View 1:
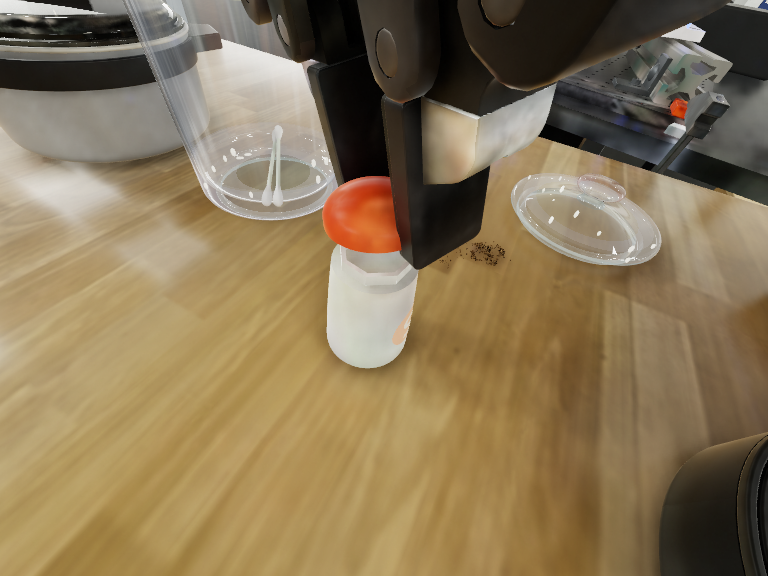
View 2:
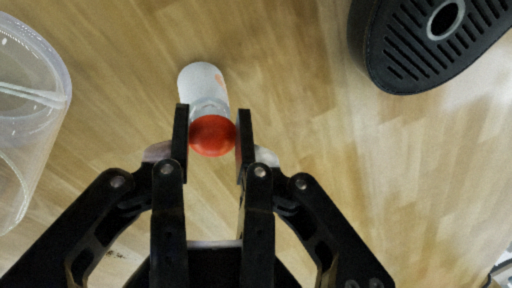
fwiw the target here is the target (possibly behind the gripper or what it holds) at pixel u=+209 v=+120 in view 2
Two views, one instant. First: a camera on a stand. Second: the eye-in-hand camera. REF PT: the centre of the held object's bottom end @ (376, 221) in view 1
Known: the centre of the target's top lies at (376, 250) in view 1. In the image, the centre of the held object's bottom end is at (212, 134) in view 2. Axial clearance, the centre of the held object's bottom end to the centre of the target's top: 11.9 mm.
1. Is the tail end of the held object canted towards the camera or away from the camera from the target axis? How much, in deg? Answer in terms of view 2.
0 degrees
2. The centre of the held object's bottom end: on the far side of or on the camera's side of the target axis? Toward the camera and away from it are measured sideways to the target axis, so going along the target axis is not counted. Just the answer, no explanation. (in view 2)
Far side
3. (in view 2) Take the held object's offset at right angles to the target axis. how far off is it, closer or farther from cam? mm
farther, 2 mm
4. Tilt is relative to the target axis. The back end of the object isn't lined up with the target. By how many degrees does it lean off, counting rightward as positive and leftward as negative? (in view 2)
-7°
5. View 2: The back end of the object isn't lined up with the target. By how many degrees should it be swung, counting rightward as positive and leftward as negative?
+7°
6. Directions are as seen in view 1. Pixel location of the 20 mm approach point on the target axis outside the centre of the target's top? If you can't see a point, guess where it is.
(383, 193)
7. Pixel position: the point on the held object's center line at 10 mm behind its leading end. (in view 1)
(376, 187)
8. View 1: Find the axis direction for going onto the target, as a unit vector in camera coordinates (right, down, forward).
[-0.11, 0.64, 0.76]
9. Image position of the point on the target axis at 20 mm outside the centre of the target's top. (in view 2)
(213, 140)
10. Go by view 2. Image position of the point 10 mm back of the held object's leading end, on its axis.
(212, 145)
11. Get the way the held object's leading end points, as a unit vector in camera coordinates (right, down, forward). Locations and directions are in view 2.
[-0.13, -0.66, 0.74]
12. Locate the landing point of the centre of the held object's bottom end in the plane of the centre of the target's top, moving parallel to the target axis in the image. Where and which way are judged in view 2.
(210, 122)
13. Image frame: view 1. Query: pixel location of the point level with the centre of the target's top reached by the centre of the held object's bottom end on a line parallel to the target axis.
(373, 252)
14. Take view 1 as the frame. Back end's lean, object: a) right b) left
b
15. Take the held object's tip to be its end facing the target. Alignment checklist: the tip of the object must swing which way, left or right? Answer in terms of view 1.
left
